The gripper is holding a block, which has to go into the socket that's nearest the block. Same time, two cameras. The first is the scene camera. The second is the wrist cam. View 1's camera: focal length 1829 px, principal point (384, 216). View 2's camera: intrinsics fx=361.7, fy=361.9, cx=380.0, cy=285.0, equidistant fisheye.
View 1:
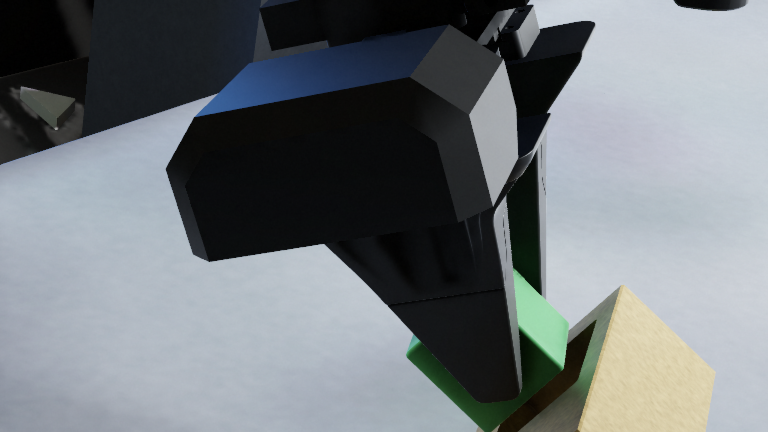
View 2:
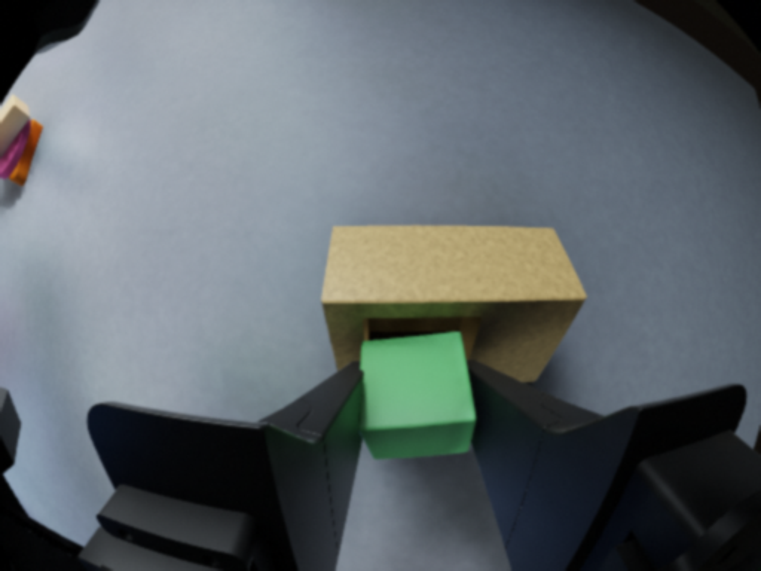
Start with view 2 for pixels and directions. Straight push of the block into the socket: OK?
Not yet. Roll the block 7° clockwise, as seen from its rear end. Shift the block 2.0 mm to the right and 1.8 mm nearer to the camera. Then push it straight in.
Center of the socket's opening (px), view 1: (543, 386)
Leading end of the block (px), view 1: (533, 382)
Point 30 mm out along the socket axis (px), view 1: (454, 302)
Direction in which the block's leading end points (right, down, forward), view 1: [0.71, 0.69, 0.11]
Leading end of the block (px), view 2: (414, 356)
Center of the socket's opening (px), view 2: (419, 347)
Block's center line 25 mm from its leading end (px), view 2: (419, 429)
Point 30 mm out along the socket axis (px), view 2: (425, 438)
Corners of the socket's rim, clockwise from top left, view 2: (362, 317), (482, 316), (464, 370), (367, 372)
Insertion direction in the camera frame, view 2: [0.01, -0.73, 0.69]
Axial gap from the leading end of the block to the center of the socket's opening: 1.9 mm
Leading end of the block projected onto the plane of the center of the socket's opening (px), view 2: (413, 351)
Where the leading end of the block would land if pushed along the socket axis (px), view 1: (539, 387)
